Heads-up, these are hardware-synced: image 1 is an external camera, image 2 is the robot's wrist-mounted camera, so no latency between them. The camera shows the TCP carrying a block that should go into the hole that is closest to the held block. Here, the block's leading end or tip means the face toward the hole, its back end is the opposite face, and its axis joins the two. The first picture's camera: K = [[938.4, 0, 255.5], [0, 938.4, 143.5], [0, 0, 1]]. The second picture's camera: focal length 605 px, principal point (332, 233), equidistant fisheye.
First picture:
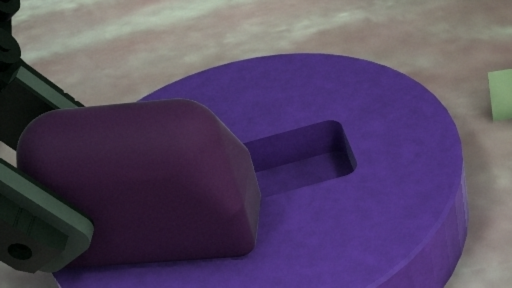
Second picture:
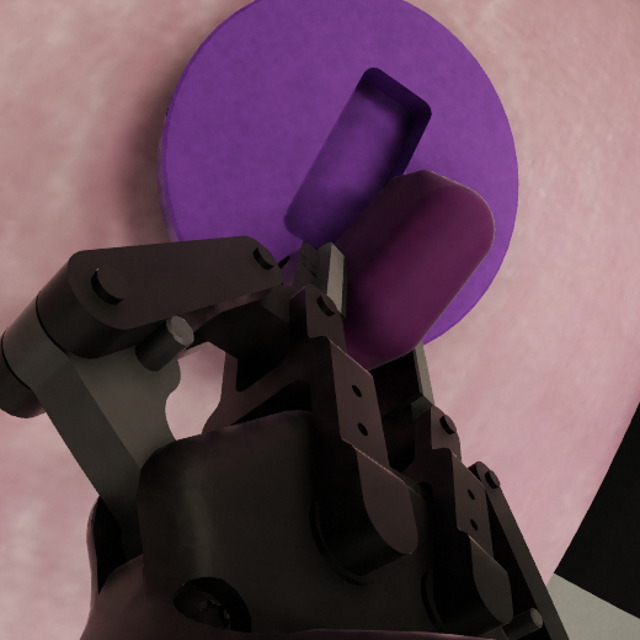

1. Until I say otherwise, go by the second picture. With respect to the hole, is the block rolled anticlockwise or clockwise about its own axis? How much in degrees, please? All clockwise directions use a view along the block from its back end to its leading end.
Clockwise, 14°
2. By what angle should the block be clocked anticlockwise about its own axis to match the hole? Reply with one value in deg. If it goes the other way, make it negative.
14
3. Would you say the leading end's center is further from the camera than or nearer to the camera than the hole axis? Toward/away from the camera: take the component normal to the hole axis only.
Nearer
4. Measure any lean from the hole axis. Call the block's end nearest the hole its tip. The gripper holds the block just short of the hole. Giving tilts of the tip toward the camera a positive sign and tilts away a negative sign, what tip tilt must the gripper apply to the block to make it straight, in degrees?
-3°
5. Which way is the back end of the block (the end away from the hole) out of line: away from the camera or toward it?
Away from the camera
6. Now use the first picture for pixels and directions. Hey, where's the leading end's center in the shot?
(150, 228)
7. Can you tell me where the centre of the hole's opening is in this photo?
(246, 171)
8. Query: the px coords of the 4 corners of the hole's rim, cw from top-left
(140, 171), (338, 116), (360, 171), (145, 230)
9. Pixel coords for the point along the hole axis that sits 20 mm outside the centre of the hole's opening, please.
(230, 119)
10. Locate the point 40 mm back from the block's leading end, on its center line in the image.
(110, 123)
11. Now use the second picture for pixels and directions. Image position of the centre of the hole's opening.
(362, 162)
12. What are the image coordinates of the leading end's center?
(366, 269)
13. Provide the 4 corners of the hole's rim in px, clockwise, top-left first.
(370, 62), (435, 108), (354, 271), (278, 225)
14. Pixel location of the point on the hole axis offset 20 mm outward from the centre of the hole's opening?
(389, 150)
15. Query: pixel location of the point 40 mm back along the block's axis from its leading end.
(436, 269)
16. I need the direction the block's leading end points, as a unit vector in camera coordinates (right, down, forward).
[-0.41, 0.05, 0.91]
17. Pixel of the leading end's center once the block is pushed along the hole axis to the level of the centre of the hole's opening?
(363, 269)
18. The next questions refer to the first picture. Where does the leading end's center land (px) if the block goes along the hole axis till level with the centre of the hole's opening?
(153, 234)
